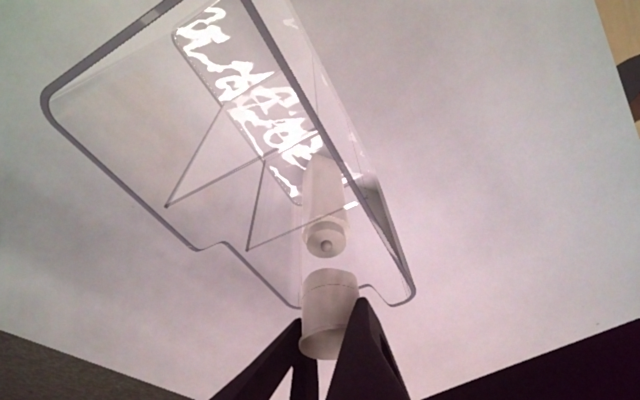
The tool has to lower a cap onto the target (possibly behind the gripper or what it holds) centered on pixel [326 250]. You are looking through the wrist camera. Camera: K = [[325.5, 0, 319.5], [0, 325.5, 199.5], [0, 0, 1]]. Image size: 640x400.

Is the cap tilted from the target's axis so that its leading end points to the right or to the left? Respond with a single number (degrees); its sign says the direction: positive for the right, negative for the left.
-1
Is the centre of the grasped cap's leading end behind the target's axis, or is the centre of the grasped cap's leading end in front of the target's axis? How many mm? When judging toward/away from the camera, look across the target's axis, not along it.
2.8 mm behind
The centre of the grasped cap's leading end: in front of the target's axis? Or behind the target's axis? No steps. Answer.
behind
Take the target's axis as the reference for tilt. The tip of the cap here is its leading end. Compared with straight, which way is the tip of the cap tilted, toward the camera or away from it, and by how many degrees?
Toward the camera, 6°
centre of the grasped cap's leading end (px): (329, 284)
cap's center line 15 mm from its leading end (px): (332, 317)
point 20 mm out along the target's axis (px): (329, 284)
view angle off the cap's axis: 57°
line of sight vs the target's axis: 45°
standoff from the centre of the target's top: 17.8 mm
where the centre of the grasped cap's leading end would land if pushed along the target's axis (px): (326, 254)
